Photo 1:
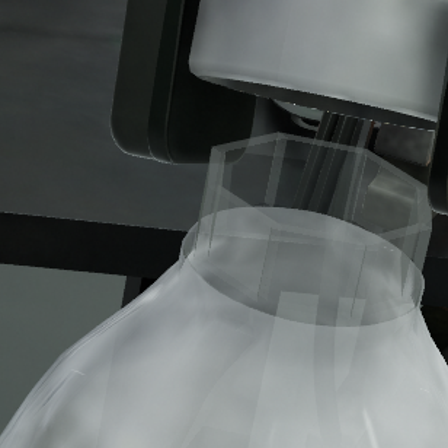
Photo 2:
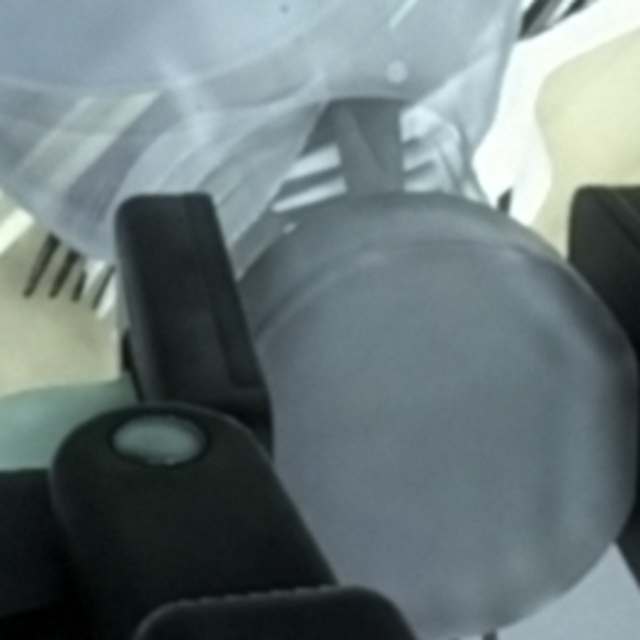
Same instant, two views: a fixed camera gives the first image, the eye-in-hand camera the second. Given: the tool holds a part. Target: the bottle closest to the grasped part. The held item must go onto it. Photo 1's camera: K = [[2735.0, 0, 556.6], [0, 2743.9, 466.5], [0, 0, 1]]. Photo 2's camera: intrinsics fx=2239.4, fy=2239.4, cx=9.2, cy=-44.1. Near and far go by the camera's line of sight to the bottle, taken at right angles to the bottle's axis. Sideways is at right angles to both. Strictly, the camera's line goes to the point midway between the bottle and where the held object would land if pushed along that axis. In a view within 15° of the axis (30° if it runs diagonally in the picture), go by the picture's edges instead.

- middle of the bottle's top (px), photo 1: x=320, y=187
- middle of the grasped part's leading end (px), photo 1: x=333, y=105
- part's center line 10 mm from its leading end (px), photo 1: x=353, y=5
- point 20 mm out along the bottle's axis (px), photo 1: x=359, y=3
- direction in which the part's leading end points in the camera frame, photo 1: [-0.20, 0.98, 0.06]
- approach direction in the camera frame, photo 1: [-0.23, 0.84, 0.49]
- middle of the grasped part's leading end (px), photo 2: x=402, y=381
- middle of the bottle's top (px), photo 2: x=367, y=296
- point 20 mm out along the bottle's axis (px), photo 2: x=461, y=494
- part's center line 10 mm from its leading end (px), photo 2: x=430, y=434
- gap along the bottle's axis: 9 mm
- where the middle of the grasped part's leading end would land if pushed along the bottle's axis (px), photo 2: x=362, y=298
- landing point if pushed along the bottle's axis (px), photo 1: x=316, y=186

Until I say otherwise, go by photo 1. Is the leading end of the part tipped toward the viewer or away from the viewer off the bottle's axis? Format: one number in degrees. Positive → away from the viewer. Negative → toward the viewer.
-26

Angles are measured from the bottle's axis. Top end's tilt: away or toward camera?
away
